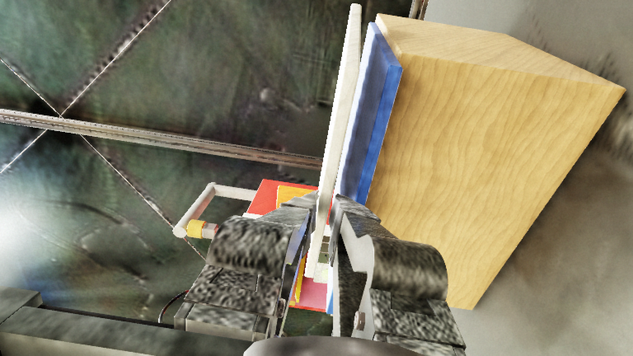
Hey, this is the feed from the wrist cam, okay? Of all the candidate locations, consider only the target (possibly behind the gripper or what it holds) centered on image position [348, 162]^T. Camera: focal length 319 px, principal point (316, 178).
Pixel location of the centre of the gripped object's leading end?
(337, 146)

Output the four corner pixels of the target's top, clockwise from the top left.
(369, 20), (389, 64), (325, 315), (332, 199)

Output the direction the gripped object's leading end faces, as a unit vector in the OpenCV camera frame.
[0.99, 0.17, 0.00]

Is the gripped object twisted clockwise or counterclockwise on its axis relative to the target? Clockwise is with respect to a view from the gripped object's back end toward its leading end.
Clockwise

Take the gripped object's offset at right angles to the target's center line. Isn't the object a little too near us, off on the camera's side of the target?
Yes

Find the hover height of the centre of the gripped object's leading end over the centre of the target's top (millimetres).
11.5

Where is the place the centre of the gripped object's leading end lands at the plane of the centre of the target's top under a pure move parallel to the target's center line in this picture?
(356, 149)

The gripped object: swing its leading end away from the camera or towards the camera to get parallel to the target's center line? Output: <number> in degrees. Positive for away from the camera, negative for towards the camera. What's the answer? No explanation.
1

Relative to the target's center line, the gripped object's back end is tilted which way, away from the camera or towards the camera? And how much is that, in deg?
1° away

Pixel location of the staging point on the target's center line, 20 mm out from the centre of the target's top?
(320, 157)

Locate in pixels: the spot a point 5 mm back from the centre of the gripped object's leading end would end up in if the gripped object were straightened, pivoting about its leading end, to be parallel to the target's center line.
(328, 144)

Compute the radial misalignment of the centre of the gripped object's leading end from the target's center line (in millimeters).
34.5
